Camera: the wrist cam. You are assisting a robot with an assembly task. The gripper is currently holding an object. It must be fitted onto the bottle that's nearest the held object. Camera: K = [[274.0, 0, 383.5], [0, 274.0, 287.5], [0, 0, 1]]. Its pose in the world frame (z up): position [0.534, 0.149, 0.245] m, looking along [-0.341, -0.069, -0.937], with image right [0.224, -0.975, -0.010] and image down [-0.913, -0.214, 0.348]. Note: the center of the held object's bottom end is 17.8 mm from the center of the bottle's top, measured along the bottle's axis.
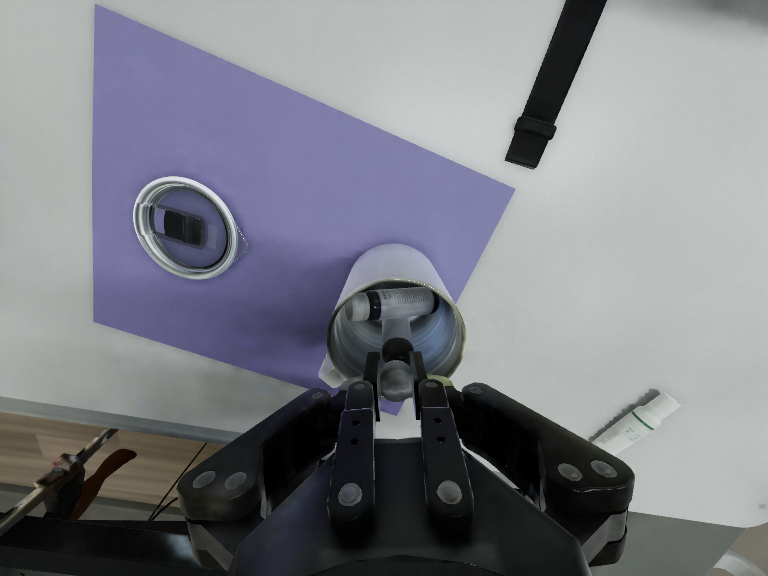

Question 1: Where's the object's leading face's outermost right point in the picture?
[412, 375]

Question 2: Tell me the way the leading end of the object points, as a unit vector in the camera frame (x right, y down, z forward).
[0.03, -0.09, 1.00]

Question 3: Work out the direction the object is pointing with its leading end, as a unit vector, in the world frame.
[-0.25, -0.08, -0.97]

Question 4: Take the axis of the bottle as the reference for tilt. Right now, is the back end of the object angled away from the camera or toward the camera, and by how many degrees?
Toward the camera, 15 degrees

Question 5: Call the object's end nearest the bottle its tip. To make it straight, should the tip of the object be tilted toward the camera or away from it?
The tip should be tilted 15° toward the camera.

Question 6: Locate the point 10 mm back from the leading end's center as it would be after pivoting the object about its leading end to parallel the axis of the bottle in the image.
[396, 387]

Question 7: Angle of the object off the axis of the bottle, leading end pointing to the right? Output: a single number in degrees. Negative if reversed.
0

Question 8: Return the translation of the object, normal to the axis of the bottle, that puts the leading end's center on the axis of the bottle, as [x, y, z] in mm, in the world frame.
[-2.1, -2.8, 0.0]

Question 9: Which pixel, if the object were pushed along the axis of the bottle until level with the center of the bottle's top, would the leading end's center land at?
[395, 359]

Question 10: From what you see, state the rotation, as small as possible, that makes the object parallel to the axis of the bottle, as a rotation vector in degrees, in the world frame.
[5, -14, 0]

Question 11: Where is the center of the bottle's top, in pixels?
[398, 362]

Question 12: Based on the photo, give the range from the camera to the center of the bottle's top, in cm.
20.0 cm

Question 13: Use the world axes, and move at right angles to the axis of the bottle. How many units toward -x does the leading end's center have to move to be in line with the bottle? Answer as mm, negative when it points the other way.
2

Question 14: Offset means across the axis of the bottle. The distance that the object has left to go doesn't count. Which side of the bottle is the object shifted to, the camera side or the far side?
The camera side, 3 mm.

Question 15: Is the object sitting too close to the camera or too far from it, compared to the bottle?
Too close
